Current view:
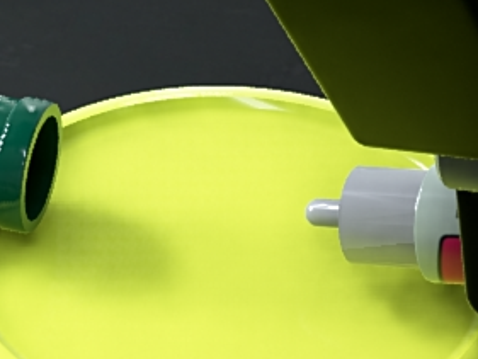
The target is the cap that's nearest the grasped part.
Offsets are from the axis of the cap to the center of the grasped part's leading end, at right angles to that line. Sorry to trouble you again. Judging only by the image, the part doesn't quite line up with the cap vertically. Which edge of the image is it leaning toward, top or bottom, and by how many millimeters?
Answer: Top, 1 mm
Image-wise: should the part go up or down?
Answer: Down
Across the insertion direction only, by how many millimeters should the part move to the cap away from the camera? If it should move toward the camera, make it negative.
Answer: -4 mm
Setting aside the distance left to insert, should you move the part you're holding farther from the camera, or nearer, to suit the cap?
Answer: Nearer
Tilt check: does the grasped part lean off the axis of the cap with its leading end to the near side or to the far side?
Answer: Far side
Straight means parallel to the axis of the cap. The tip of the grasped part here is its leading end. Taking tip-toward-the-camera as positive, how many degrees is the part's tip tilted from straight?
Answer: -12 degrees
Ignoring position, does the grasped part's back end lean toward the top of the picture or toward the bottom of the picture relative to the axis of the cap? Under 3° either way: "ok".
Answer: Up
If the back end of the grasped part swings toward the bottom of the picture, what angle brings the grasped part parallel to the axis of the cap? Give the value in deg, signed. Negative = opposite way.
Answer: +8
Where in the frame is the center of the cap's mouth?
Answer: (41,168)
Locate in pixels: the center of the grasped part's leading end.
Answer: (305,212)
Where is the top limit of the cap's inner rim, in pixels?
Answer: (52,115)
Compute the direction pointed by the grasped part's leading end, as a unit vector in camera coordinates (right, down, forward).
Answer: [-0.89, -0.06, 0.45]
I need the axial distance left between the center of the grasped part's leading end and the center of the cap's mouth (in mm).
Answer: 37 mm
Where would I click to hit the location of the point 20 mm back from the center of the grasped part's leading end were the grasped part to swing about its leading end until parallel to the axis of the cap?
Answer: (448,241)
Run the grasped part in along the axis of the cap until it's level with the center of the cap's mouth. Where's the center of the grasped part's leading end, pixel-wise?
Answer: (51,159)
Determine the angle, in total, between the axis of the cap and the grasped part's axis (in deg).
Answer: 14°
